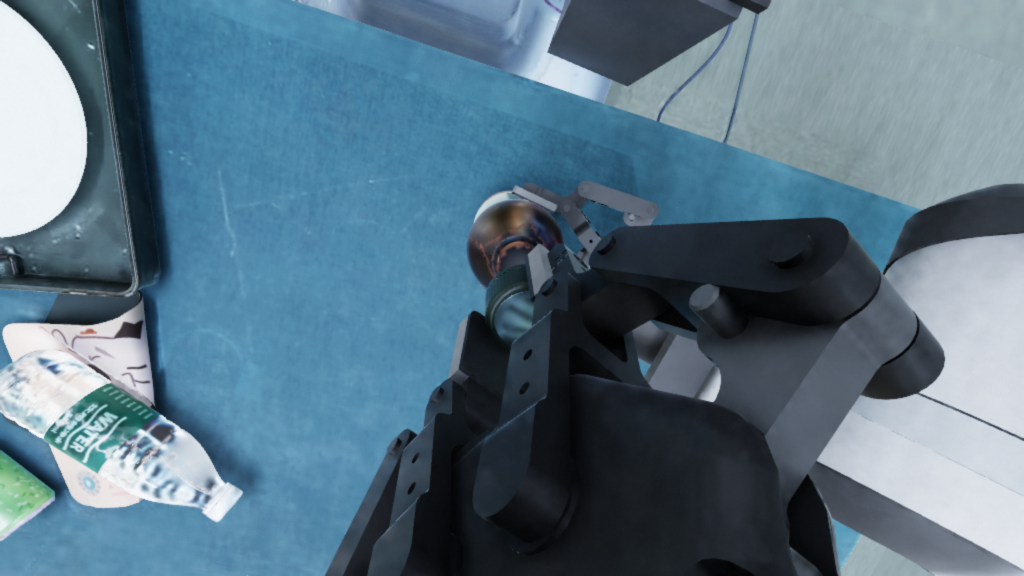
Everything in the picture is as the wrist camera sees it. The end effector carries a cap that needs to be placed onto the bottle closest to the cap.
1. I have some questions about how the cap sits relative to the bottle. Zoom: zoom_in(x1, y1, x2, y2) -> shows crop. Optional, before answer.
zoom_in(460, 200, 660, 400)
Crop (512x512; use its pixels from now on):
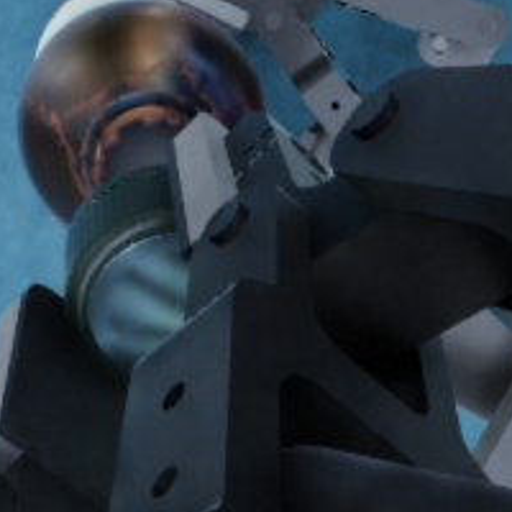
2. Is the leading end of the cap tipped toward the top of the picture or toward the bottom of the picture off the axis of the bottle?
up
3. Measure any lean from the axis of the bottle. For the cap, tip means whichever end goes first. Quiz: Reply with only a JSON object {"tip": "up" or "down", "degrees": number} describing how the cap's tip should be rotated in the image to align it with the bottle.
{"tip": "down", "degrees": 14}
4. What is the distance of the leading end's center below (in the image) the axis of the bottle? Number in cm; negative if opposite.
-0.6
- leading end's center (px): (161, 250)
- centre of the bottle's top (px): (154, 173)
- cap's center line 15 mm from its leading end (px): (173, 305)
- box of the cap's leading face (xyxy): [64, 162, 256, 330]
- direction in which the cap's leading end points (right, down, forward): [-0.09, -0.48, 0.87]
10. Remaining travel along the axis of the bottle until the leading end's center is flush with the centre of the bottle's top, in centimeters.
Unclear when looking along the axis: about 7.4 to 9.9 cm. A look from the side would settle it.
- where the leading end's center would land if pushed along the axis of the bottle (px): (136, 145)
